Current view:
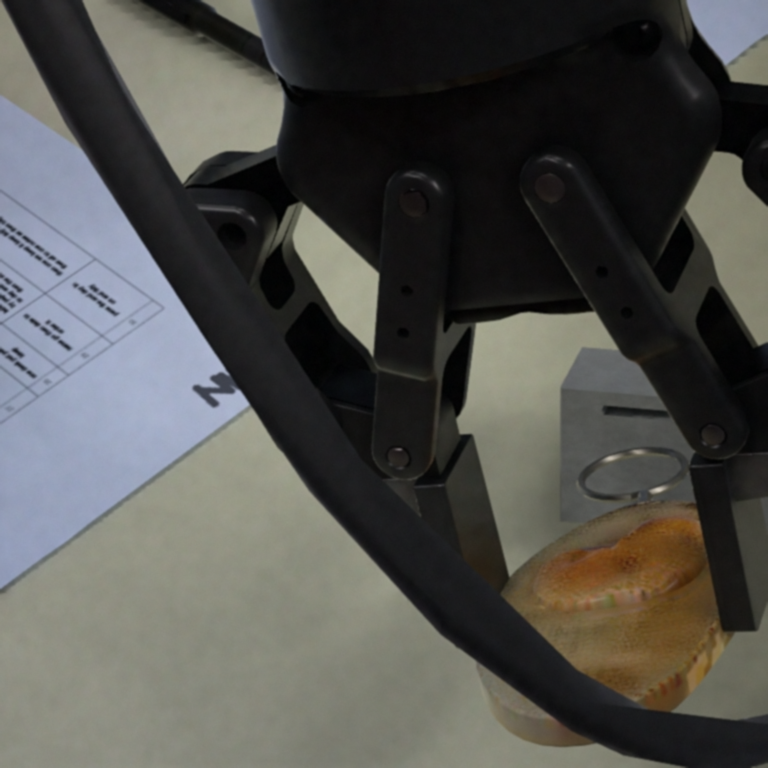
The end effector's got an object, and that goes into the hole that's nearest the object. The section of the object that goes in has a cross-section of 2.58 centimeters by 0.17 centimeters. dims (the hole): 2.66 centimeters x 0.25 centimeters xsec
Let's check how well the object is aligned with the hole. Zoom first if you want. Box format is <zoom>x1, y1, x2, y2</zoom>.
<zoom>428, 330, 768, 670</zoom>
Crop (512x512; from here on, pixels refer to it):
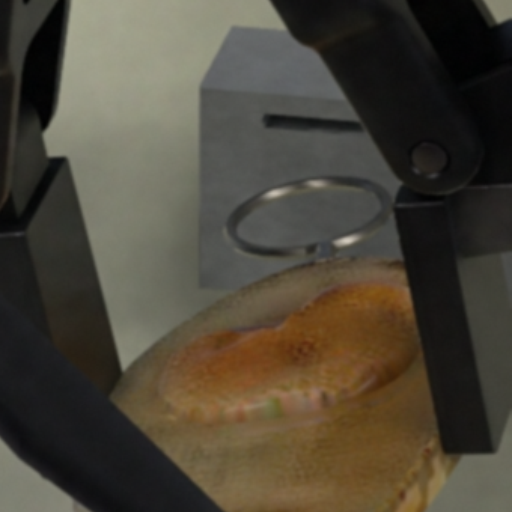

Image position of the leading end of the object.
(322, 180)

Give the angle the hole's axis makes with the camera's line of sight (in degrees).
25

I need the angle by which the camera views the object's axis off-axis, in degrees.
27

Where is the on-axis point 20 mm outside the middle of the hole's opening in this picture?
(322, 179)

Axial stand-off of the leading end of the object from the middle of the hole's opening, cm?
1.3 cm

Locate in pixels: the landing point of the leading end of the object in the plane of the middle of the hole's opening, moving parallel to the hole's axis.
(337, 146)

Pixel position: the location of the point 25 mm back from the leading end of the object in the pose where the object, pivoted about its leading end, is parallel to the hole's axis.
(292, 249)

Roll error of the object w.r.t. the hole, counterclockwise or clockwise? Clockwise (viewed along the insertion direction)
Counterclockwise

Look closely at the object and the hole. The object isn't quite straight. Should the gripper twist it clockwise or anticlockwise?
clockwise

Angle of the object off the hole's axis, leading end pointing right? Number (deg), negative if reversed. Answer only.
-1

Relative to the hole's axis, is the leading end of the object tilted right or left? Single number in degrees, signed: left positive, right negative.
1

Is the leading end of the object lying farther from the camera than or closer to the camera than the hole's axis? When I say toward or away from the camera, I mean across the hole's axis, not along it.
Farther

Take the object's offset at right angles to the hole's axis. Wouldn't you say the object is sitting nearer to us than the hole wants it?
No

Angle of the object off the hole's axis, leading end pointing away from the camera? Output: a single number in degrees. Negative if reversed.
-1

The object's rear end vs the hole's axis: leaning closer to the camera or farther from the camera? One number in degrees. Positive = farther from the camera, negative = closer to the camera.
1
